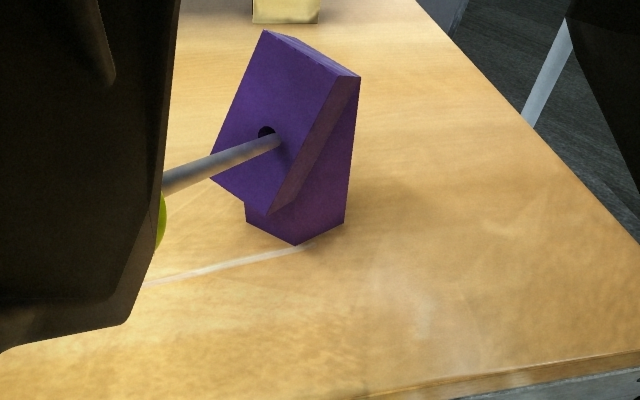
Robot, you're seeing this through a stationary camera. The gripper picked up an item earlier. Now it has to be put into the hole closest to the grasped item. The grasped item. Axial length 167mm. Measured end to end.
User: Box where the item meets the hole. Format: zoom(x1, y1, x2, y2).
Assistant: zoom(210, 90, 320, 200)
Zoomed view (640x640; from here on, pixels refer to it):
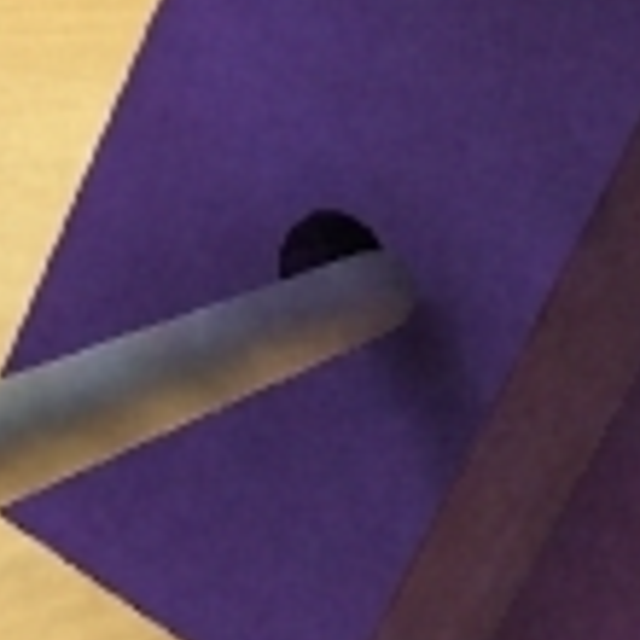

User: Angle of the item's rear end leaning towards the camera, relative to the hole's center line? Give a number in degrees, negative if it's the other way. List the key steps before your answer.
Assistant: If it were straight, the item would be seen about 27° from end-on
It's seen about 20° from end-on
Its rear end leans 27 - 20 = 7° towards the camera, so its leading end points away from the camera
So: 7

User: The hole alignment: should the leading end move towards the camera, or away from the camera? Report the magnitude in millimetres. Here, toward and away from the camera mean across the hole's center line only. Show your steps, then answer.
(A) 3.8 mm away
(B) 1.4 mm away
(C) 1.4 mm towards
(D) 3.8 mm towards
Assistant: Leading end at (383, 288), hole at (333, 273)
Gap along the axis ≈ 1.6 mm
Pushed straight in, it lands at (395, 285)
Its miss has a component of 56.8 px towards the camera
Scale that way ≈ 15.08 px/mm
Offset = 56.8 / 15.08 = 3.8 mm
So: A

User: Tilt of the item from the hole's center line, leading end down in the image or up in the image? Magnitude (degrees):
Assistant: 3° up

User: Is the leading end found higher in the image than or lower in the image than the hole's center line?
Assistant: lower

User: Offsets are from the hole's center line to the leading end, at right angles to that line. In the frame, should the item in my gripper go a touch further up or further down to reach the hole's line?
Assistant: up
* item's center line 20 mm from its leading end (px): (256, 342)
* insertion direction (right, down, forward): [0.34, -0.24, 0.91]
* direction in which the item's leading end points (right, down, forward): [0.22, -0.27, 0.94]
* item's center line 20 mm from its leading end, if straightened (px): (212, 333)
